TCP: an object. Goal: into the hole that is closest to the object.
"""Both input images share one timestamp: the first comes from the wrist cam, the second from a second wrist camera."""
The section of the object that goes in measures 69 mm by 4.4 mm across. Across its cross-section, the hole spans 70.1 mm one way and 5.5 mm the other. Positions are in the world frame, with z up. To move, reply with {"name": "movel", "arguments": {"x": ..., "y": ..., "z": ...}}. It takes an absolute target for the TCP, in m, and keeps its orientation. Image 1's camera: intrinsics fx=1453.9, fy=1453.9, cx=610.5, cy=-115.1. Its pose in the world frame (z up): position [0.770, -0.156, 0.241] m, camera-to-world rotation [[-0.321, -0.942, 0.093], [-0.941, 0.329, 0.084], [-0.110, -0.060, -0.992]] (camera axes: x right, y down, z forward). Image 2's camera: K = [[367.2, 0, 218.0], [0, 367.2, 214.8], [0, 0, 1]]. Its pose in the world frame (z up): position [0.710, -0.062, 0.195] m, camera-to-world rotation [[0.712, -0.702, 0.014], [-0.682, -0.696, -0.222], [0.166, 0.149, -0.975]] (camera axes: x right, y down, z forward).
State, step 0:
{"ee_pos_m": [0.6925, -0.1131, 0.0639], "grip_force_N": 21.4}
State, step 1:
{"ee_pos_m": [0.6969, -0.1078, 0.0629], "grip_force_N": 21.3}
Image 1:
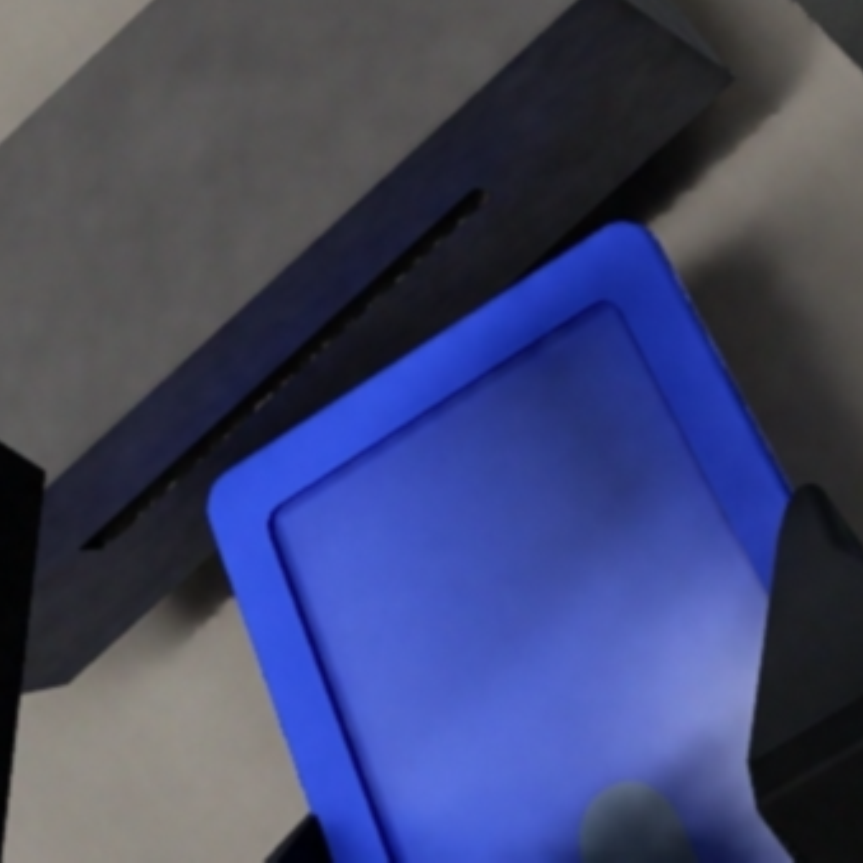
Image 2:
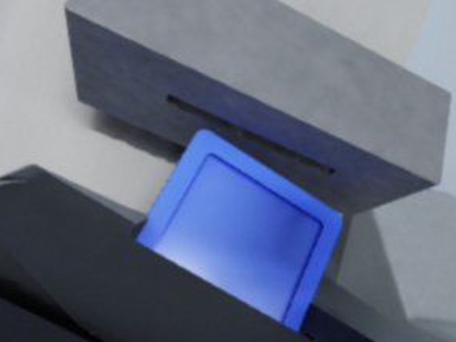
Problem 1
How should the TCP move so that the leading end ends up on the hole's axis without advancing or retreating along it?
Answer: {"name": "movel", "arguments": {"x": 0.6937, "y": -0.0940, "z": 0.0684}}
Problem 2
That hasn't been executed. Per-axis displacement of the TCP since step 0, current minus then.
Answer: [0.0044, 0.0053, -0.0010]
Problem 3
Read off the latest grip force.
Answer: 21.3 N
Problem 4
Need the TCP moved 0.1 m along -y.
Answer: {"name": "movel", "arguments": {"x": 0.6969, "y": -0.2078, "z": 0.0629}}
